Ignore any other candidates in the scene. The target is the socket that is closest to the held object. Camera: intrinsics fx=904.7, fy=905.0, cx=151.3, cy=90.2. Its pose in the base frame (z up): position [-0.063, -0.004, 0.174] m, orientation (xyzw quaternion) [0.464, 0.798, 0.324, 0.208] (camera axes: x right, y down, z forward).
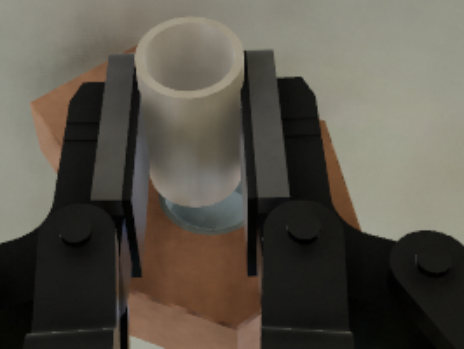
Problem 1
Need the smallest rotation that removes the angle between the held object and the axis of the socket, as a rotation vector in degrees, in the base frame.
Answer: [3, -4, 0]
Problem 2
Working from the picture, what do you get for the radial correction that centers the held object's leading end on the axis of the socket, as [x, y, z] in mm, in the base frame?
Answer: [-1.5, 2.3, -5.4]
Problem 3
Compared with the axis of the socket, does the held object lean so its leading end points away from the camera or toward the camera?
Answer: Away
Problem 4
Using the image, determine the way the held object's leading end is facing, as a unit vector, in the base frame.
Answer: [0.84, 0.54, -0.09]
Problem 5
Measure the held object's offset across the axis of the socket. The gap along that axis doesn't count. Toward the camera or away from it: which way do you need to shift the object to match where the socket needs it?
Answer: Away
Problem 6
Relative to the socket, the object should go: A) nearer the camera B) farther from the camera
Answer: B
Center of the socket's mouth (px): x=211, y=191
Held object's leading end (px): x=196, y=167
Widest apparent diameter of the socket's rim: 94 px
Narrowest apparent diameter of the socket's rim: 74 px
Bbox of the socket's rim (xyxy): [164, 155, 258, 230]
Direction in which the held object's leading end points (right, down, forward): [0.07, 0.64, 0.77]
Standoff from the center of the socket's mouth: 15 mm
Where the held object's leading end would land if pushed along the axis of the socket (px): x=198, y=211
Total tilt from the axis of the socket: 5°
